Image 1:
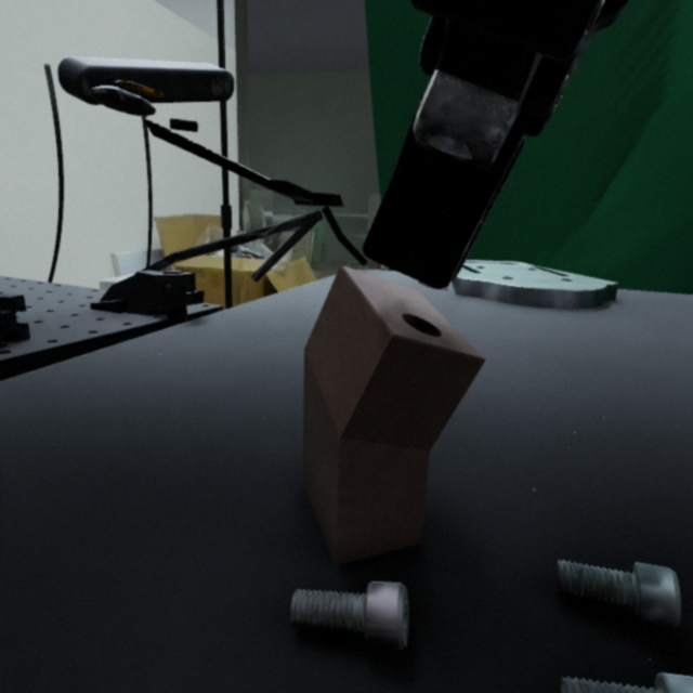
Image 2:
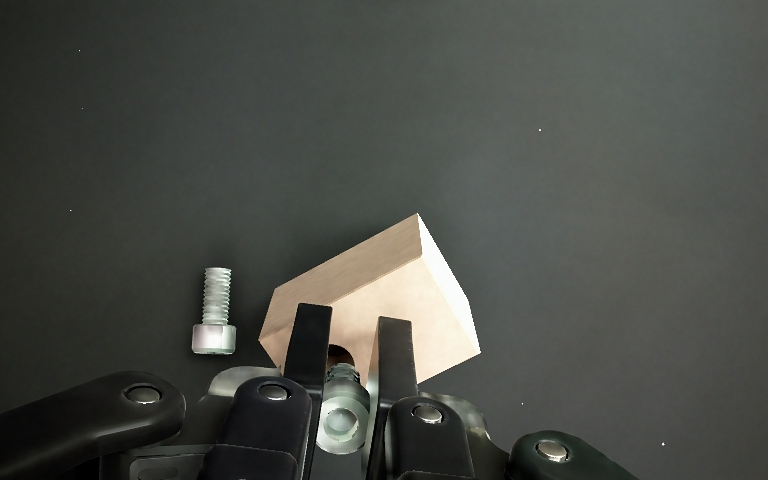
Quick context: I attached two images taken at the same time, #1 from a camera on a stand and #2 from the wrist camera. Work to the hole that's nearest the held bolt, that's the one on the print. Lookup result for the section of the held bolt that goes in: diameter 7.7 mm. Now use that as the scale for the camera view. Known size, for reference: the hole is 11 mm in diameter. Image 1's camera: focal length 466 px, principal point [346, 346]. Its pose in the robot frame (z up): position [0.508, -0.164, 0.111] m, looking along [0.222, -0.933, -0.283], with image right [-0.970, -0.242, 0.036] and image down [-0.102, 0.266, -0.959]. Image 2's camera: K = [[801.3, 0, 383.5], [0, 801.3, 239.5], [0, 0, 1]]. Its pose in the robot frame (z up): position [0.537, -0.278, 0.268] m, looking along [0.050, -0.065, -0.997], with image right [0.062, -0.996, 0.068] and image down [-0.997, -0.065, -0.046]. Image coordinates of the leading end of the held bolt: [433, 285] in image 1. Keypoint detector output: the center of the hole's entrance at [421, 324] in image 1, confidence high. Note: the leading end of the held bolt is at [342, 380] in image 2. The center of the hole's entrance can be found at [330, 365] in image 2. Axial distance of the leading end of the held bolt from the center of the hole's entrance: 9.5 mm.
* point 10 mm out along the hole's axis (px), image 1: [440, 289]
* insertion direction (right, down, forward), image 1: [-0.39, 0.84, 0.38]
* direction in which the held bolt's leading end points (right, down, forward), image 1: [-0.23, 0.91, 0.33]
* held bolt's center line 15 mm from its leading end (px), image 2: [341, 405]
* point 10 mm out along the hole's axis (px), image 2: [327, 388]
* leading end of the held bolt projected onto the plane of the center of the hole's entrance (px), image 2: [344, 359]
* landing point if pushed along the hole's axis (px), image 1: [416, 318]

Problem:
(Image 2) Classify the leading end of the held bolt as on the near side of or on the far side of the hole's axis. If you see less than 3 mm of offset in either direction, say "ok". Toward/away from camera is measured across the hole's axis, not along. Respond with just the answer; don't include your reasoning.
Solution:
ok

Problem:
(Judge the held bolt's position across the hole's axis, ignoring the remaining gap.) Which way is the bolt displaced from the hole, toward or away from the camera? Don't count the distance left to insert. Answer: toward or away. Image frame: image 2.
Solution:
toward

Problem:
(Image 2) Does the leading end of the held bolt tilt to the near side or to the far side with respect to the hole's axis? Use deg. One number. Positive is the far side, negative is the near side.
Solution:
+11

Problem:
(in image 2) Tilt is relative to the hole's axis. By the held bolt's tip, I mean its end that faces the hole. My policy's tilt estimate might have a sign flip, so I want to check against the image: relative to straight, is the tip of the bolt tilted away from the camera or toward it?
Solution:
The tip is tilted away from the camera.

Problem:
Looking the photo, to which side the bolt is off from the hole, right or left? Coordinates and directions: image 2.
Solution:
Right

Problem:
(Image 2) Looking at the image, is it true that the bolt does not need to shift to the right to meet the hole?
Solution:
Yes

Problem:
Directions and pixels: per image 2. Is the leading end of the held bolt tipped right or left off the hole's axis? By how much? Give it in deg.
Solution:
1° left
